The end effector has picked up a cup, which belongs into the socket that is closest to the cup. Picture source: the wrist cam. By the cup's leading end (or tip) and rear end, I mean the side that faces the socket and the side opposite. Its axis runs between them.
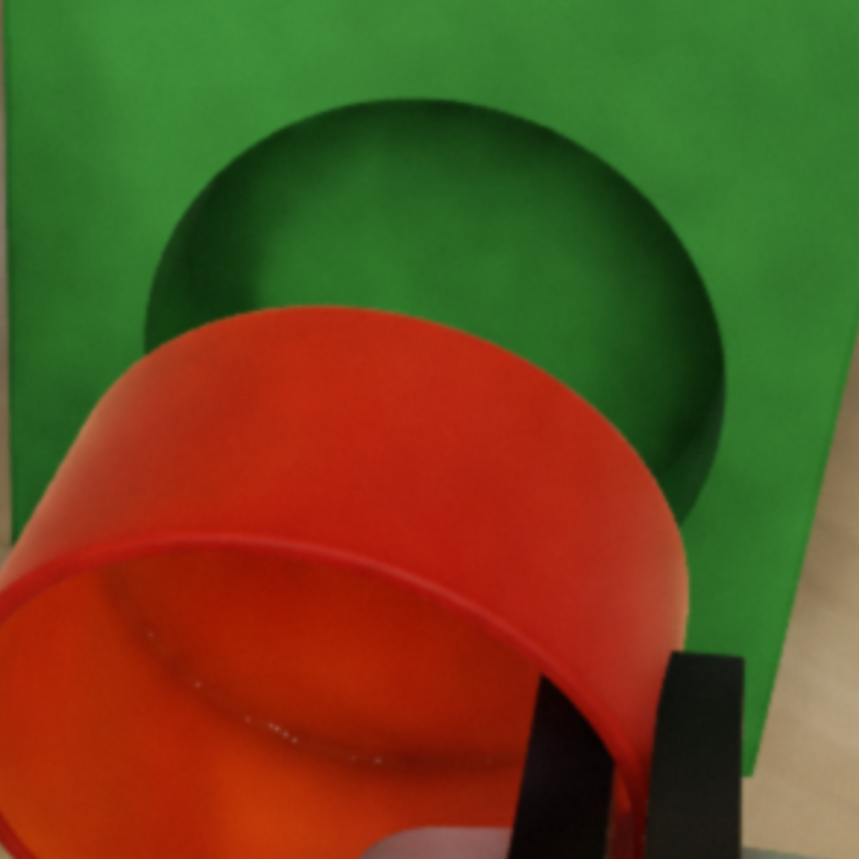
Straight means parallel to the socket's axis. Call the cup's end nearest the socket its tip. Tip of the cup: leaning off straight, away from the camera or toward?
Toward
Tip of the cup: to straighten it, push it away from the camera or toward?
Away
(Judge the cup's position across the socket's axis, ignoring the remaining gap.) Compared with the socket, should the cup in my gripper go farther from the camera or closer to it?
It should go closer to the camera.
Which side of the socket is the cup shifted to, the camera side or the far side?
The far side, 2.8 mm.
